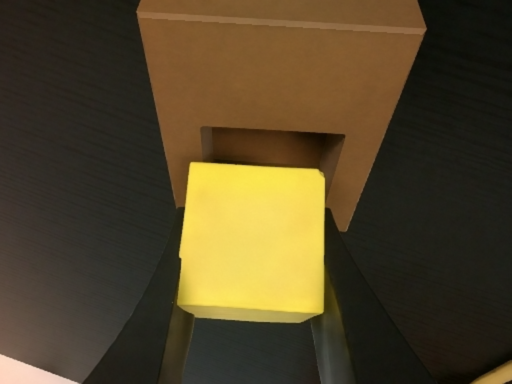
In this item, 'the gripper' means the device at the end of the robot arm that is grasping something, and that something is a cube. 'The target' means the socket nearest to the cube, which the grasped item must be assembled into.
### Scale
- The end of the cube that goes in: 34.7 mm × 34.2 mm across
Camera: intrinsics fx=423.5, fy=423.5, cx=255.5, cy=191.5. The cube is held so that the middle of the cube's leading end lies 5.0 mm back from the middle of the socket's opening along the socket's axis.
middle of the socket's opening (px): [268, 175]
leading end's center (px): [254, 189]
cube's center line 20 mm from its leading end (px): [251, 257]
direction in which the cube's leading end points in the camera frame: [0.04, -0.93, 0.36]
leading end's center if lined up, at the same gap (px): [267, 189]
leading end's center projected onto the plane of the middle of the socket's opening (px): [255, 175]

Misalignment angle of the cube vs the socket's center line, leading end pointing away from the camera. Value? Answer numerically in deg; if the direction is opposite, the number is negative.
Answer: -16

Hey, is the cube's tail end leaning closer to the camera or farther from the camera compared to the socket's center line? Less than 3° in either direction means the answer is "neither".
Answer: farther

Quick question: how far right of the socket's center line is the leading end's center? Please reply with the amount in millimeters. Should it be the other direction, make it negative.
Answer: -3.7
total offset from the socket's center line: 3.7 mm
